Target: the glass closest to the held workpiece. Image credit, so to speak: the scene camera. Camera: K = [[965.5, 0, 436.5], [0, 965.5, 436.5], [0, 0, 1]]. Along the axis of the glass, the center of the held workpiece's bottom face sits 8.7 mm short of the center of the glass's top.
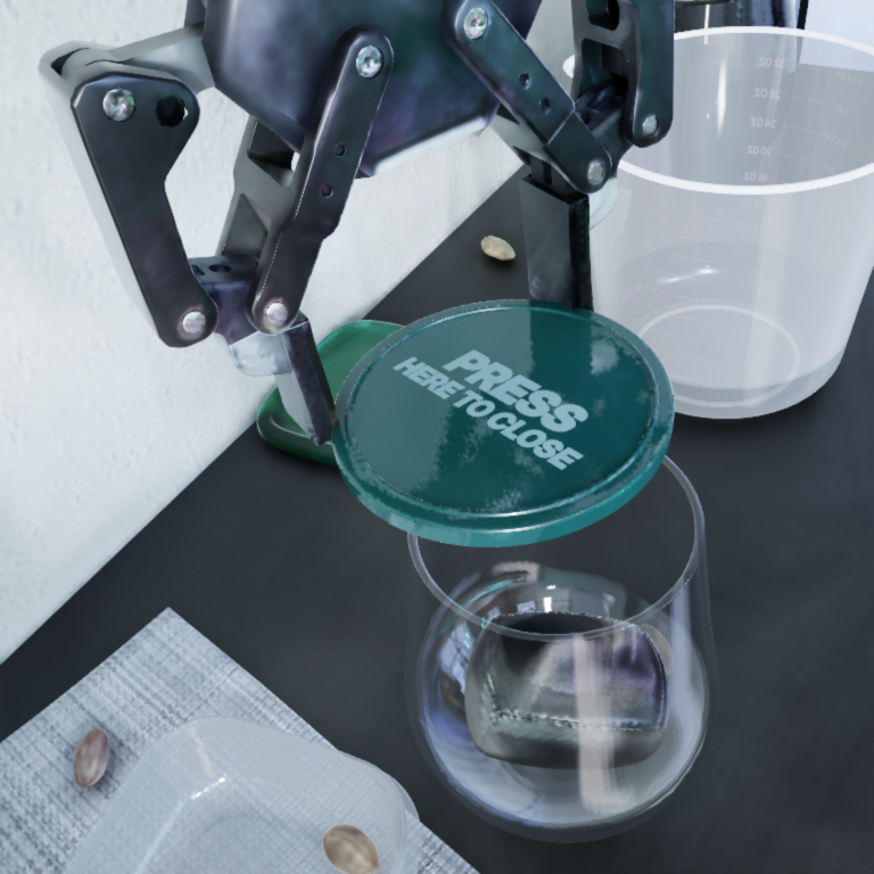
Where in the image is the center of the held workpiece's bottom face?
[500, 416]
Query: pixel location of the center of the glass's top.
[553, 517]
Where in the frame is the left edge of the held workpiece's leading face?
[332, 429]
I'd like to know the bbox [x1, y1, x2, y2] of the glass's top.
[406, 418, 705, 639]
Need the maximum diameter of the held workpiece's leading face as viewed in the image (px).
340
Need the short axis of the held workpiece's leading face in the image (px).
230
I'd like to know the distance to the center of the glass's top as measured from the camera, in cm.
23.7 cm
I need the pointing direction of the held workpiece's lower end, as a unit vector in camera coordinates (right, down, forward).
[0.12, 0.73, 0.67]
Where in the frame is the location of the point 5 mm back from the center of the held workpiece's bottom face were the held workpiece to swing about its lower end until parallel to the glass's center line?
[498, 402]
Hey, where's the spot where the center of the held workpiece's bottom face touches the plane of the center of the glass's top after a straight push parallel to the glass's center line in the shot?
[502, 440]
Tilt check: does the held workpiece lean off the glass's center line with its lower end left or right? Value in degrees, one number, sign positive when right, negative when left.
1.0
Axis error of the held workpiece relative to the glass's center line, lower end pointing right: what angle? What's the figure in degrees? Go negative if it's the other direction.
1.0
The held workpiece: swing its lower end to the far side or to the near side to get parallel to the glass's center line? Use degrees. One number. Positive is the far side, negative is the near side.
0.2
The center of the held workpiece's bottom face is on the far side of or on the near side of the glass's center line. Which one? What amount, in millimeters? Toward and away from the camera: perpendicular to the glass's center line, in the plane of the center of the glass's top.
28.1 mm to the far side
